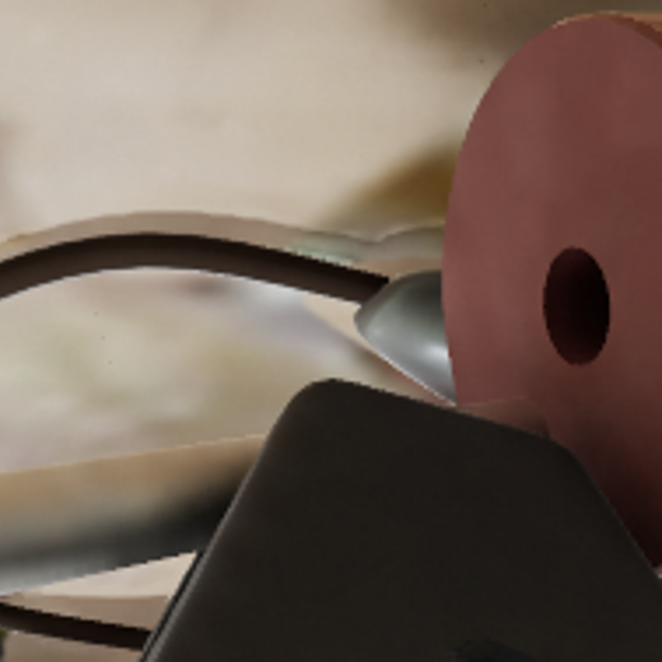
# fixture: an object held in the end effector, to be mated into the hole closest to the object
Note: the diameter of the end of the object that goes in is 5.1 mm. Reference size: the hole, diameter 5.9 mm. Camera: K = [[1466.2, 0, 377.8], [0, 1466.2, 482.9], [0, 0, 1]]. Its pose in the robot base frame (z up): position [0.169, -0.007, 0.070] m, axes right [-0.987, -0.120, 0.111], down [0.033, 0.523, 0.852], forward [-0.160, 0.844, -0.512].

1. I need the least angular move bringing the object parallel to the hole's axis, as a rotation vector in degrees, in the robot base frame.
[1, 2, -1]
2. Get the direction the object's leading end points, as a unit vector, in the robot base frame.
[-0.95, 0.16, -0.26]
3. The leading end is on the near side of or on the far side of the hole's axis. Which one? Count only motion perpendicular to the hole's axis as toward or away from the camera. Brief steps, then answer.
Leading end at x=527, y=436, hole at x=575, y=306
Gap along the axis ≈ 2.1 mm
Pushed straight in, it lands at x=561, y=432
Its miss has a component of 27.5 px to the far side
Scale that way ≈ 10.9 px/mm
Offset = 27.5 / 10.9 = 2.5 mm
Final answer: far side
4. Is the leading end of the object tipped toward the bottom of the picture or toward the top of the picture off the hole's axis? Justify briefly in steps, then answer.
Leading end at x=527, y=436
20 mm back along its center line: x=154, y=505
If it were straight, that would be at x=151, y=487
The difference has a component of 18.4 px toward the bottom of the picture
At about 22.03 px/mm, that's 18.4 / 22.03 = 0.8 mm
Its tail end leans asin(0.8 / 20) = 2° that way, so its leading end points toward the top of the picture
Final answer: up
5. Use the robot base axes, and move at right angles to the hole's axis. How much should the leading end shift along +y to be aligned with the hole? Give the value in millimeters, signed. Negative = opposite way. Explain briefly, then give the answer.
Move toward the bottom of the picture ≈ -6.2 mm, along [-0.09, 0.56, 0.83]
Move to the far side ≈ -2.5 mm, along [0.28, 0.81, -0.52]
y: -6.2 × 0.56 + -2.5 × 0.81 = -5.5 mm
Final answer: -5.5
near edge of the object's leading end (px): x=549, y=435
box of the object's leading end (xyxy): [505, 396, 550, 477]
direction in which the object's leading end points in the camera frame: [0.89, -0.17, 0.43]
